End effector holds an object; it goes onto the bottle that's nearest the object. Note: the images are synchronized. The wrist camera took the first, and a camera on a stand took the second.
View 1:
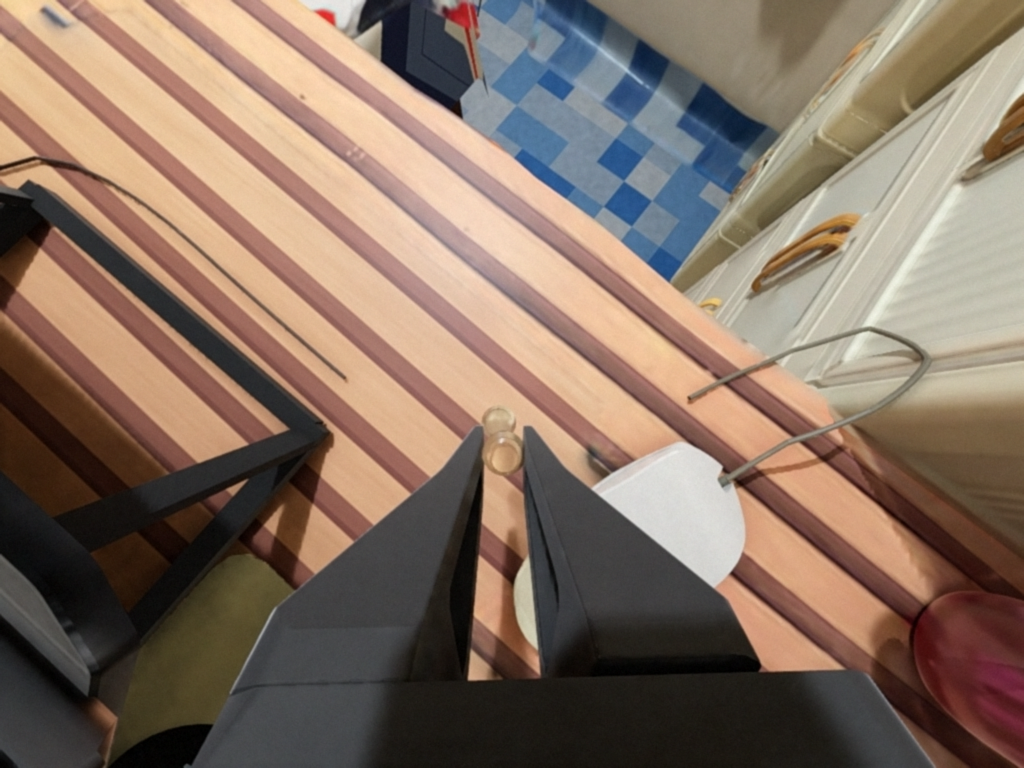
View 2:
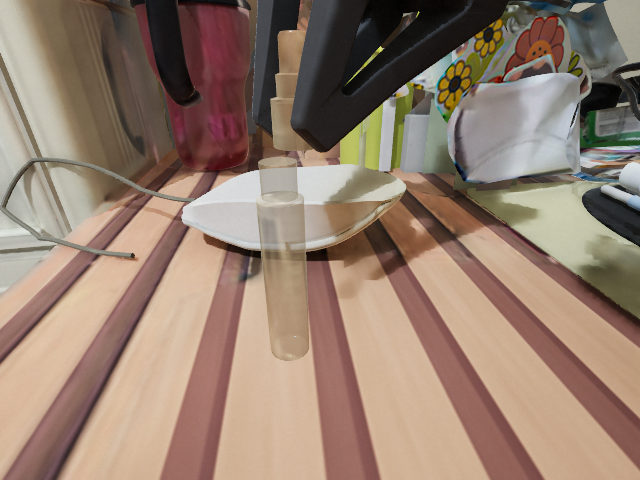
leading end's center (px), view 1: (503, 449)
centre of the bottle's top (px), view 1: (498, 422)
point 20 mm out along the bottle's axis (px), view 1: (496, 422)
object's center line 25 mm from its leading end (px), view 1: (504, 457)
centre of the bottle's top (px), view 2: (277, 161)
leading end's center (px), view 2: (297, 146)
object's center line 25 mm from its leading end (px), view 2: (293, 49)
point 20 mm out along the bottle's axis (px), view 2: (272, 81)
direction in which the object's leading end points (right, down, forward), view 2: [0.01, 0.90, 0.44]
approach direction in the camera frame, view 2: [0.01, 0.89, 0.46]
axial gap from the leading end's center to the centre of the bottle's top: 2.3 mm
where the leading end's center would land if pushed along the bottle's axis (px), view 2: (297, 154)
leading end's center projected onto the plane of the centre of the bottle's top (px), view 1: (504, 449)
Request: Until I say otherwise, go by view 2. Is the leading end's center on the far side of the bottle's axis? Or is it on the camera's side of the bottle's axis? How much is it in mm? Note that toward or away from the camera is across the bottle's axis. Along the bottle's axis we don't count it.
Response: far side, 7.9 mm
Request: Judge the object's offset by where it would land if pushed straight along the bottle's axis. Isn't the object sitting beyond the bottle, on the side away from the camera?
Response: Yes
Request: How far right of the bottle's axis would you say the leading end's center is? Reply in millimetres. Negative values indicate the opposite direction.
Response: 5.9
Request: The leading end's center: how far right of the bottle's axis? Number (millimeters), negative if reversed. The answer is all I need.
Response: 5.9
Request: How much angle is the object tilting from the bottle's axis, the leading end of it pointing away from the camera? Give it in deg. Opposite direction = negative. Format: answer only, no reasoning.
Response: -1
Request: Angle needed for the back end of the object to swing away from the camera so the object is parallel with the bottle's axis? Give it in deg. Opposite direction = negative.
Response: -1
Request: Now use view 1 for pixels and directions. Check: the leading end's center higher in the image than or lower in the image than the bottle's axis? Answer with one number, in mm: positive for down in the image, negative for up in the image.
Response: 9.6
